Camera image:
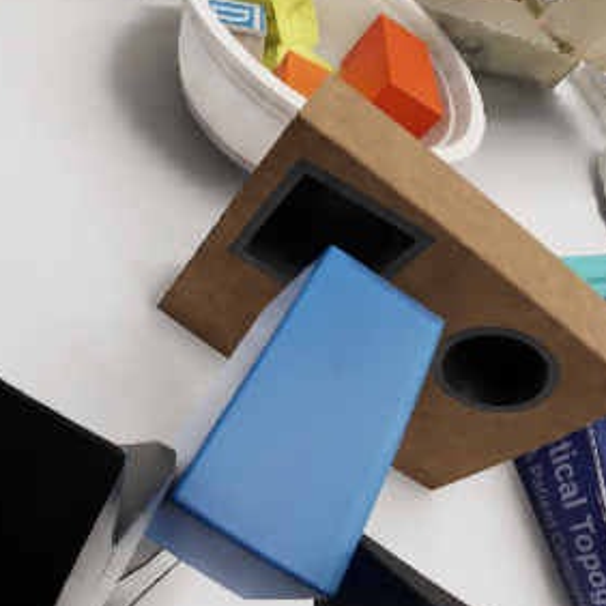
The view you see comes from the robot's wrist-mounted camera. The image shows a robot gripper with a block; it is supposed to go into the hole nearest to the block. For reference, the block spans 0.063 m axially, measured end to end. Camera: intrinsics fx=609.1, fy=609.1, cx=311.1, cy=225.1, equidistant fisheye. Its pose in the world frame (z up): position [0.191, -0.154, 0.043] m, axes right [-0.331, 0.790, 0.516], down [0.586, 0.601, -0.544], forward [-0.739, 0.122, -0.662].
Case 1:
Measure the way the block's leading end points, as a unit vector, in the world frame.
[-1.00, 0.07, 0.04]

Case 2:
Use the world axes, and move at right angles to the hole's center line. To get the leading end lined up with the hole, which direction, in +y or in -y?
-y

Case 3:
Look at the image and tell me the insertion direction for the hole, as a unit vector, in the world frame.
[-1.00, 0.00, 0.00]

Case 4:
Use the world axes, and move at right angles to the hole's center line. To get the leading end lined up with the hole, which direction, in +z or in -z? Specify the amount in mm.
-z, 6.3 mm

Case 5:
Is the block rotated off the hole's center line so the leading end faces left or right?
Right

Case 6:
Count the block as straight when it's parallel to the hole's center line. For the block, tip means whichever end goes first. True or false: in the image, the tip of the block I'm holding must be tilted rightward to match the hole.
False

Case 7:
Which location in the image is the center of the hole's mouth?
[323, 245]

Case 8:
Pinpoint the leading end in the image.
[348, 314]

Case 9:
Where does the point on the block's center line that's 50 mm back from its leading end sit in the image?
[244, 498]

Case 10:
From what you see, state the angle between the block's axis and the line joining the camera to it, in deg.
49°

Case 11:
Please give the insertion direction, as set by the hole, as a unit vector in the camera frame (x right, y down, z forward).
[0.33, -0.59, 0.74]

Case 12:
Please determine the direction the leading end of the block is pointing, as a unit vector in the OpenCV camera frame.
[0.40, -0.57, 0.72]

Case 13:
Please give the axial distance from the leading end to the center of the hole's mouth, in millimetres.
20.1 mm

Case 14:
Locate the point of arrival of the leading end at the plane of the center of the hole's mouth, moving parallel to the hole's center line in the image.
[371, 258]
